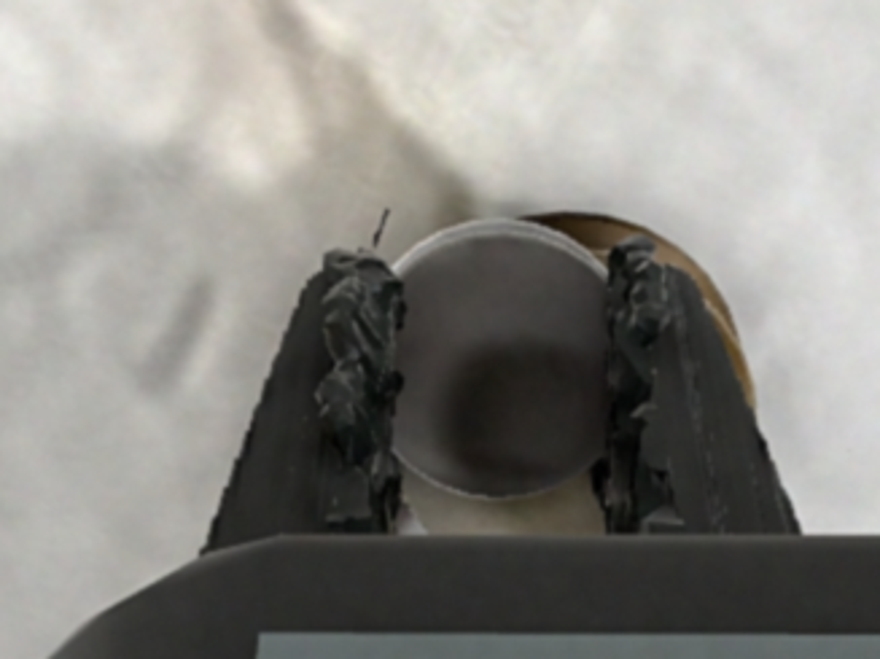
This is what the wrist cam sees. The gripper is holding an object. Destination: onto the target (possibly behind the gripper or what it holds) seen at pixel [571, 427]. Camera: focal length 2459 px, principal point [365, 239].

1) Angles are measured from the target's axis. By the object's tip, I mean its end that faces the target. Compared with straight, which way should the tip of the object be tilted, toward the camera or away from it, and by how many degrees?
Toward the camera, 5°

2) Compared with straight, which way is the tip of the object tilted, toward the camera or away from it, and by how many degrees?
Away from the camera, 5°

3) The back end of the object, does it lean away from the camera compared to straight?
No

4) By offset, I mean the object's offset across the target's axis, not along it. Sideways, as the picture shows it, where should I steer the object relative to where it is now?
Further right

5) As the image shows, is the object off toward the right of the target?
No

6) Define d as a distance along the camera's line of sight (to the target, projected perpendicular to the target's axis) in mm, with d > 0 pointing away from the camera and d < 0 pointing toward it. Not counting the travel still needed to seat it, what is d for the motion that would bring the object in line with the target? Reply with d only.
6.3
